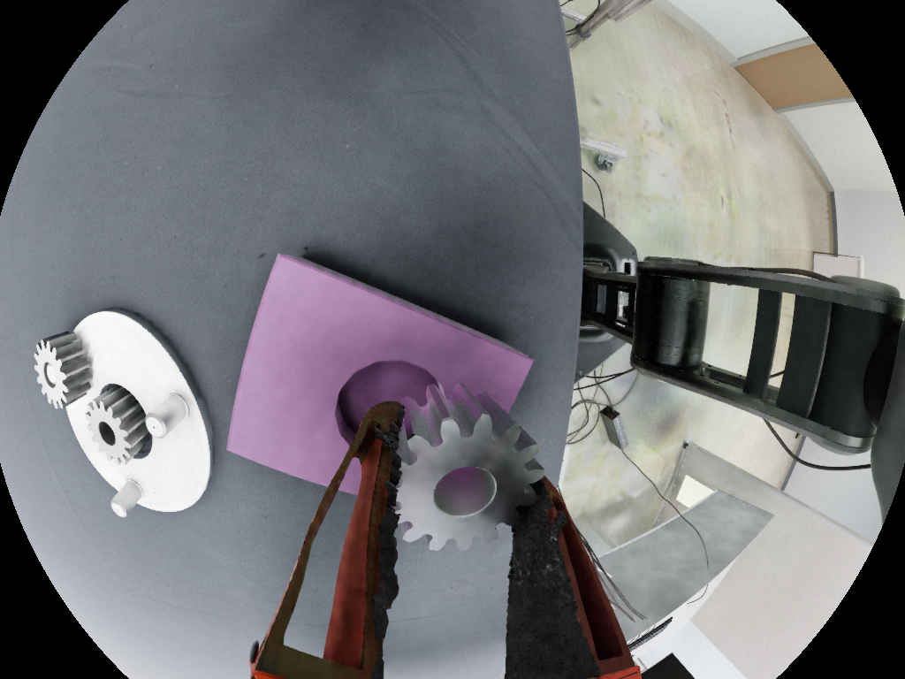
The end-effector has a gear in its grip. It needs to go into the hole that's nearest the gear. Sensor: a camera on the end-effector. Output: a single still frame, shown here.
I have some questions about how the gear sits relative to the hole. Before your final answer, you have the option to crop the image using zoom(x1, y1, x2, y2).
zoom(230, 250, 550, 570)
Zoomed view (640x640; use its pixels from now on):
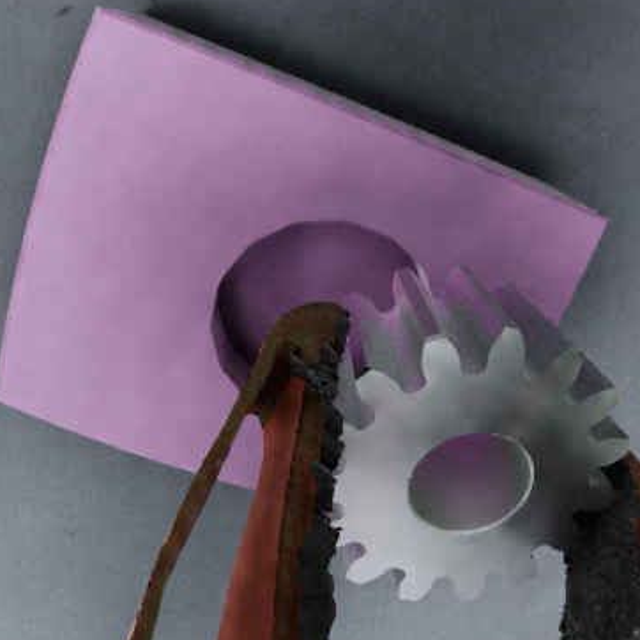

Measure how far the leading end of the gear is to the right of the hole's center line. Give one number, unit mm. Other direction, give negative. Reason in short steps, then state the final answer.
Leading end at (433,393), hole at (325,329)
Gap along the axis ≈ 35.9 mm
Pushed straight in, it lands at (393,304)
Its miss has a component of 72.6 px to the right
Scale that way ≈ 4.89 px/mm
Offset = 72.6 / 4.89 = 14.8 mm
Answer: 14.8

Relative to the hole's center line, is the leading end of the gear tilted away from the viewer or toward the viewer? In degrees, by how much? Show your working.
If it were straight, the gear would be seen about 34° from end-on
It's seen about 30° from end-on
Its tail end leans 34 - 30 = 4° toward the viewer, so its leading end points away from the viewer
Answer: Away, 4 deg

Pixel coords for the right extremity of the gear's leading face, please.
(560,351)

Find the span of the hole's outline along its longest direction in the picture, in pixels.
225 px

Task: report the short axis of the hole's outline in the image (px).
204 px

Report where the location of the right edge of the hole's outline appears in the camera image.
(434,297)

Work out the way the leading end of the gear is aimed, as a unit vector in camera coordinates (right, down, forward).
[-0.20, -0.16, 0.97]

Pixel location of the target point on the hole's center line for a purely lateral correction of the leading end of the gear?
(343,427)
